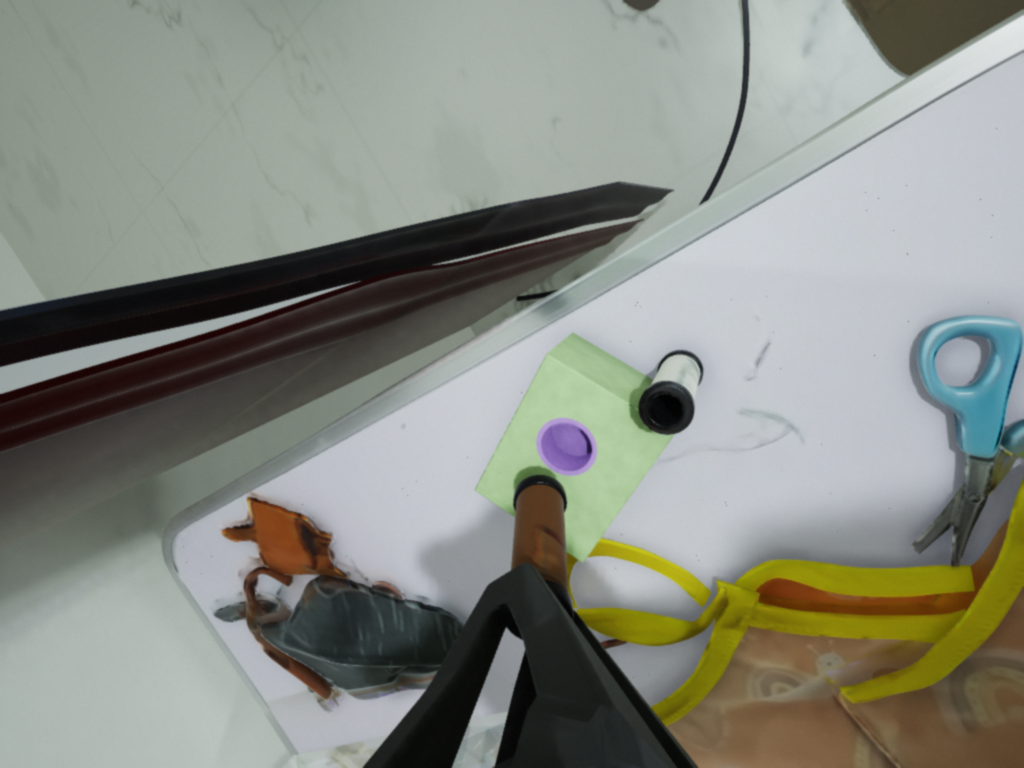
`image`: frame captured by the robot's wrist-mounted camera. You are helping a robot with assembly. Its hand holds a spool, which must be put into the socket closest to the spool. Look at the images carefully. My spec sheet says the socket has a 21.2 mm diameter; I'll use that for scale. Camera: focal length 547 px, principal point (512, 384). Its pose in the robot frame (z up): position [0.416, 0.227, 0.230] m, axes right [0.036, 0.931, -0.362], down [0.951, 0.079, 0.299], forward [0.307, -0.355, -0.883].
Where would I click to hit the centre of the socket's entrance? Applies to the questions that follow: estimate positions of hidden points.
(566, 447)
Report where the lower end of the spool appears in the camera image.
(539, 496)
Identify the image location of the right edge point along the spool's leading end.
(566, 496)
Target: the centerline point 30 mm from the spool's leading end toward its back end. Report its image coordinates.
(540, 553)
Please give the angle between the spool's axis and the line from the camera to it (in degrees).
34 degrees
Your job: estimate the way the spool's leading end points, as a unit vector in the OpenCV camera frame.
[0.04, -0.38, 0.92]
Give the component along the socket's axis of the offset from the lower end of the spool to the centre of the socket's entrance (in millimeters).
34 mm
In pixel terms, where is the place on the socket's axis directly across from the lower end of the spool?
(539, 486)
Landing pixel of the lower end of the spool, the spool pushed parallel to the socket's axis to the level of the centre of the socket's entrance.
(566, 456)
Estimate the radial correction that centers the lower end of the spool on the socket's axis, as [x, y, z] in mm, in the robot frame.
[-4.1, -0.1, 0.0]
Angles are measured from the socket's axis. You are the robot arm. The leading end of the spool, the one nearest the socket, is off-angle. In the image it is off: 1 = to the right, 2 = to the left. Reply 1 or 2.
2
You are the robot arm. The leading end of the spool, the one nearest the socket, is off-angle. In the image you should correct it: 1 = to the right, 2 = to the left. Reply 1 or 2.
1
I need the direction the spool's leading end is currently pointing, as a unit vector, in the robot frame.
[-0.08, -0.32, -0.94]
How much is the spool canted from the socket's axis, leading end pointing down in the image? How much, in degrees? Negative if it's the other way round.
-4
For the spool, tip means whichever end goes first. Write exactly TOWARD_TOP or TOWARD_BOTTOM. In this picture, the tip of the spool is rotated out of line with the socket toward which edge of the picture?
TOWARD_TOP
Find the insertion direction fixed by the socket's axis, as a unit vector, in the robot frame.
[0.00, 0.00, -1.00]
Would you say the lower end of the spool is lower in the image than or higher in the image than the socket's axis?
Lower
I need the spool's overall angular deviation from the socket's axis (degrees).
19 degrees
